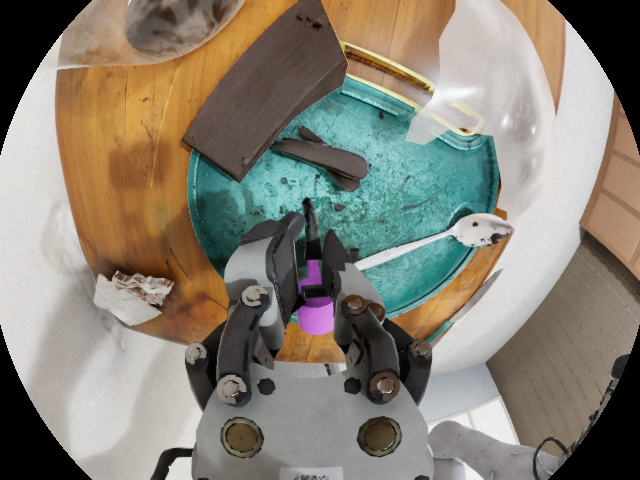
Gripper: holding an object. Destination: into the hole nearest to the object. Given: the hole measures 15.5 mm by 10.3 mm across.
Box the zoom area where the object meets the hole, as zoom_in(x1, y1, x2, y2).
zoom_in(240, 180, 370, 310)
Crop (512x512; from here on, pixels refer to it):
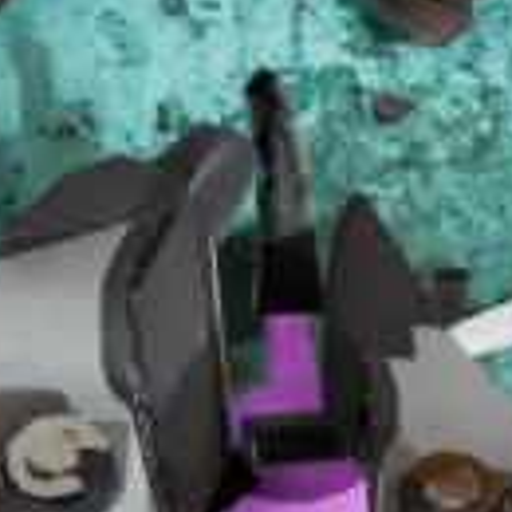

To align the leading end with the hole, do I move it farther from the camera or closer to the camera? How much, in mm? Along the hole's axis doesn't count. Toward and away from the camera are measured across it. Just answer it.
Closer, 0.2 mm

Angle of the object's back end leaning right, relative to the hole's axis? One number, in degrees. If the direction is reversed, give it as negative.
-1

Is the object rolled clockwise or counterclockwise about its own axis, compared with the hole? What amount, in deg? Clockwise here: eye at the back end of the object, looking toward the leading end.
Clockwise, 3°

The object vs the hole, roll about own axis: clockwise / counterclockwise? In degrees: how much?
Clockwise, 3°

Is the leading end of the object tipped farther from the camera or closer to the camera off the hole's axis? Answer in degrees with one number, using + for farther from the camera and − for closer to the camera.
6

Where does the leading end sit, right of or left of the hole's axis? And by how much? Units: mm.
Left, 0.1 mm
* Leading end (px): x=288, y=307
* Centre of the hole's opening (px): x=297, y=437
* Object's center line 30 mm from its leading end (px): x=273, y=138
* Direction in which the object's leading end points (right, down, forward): [0.05, 0.78, 0.62]
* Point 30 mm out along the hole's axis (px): x=288, y=295
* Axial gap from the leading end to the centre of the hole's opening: 27.7 mm
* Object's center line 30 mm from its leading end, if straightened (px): x=277, y=126
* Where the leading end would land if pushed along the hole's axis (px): x=297, y=436
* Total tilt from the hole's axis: 6°
